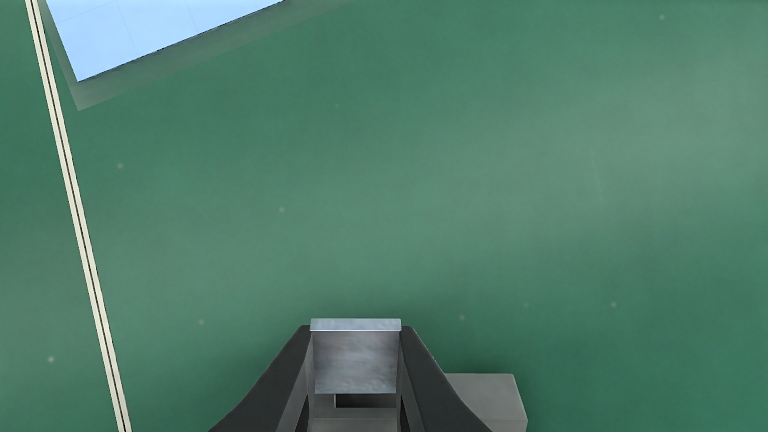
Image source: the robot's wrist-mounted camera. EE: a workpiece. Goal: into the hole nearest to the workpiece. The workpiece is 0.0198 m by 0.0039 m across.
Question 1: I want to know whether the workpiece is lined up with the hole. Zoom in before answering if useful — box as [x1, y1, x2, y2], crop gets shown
[300, 202, 530, 432]
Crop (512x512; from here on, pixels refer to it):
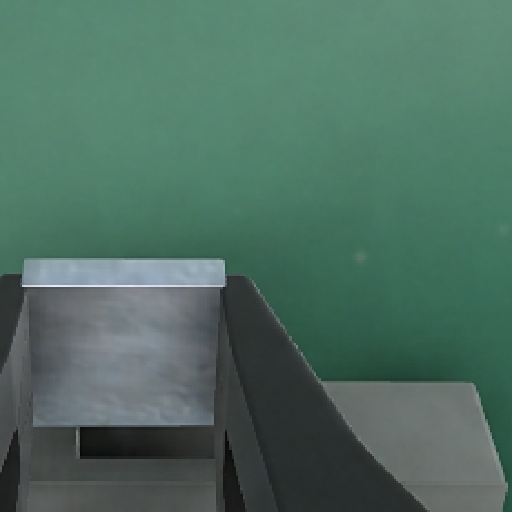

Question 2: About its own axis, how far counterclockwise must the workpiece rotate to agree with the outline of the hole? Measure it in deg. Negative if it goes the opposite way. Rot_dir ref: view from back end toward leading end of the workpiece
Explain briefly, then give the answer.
Across its leading end, its midline runs from (31, 412) to (217, 411)
Matched to the hole, that would run from (31, 410) to (217, 412)
So it's rolled about 1° counterclockwise
Answer: -1

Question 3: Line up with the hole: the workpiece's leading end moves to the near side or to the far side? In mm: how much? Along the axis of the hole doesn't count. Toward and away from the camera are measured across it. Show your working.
Leading end at (124, 411), hole at (172, 437)
Gap along the axis ≈ 7.0 mm
Pushed straight in, it lands at (125, 457)
Its miss has a component of 19.6 px to the near side
Scale that way ≈ 7.31 px/mm
Offset = 19.6 / 7.31 = 2.7 mm
Answer: far side, 2.7 mm

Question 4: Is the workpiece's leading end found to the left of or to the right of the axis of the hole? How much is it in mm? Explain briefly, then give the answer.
Leading end at (124, 411), hole at (172, 437)
Gap along the axis ≈ 7.0 mm
Pushed straight in, it lands at (125, 457)
Its miss has a component of 47.2 px left
Scale that way ≈ 9.01 px/mm
Offset = 47.2 / 9.01 = 5.2 mm
Answer: left, 5.2 mm

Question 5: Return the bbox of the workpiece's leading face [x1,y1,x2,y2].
[29, 397, 218, 427]

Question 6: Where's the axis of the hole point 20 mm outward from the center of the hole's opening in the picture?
(174, 301)
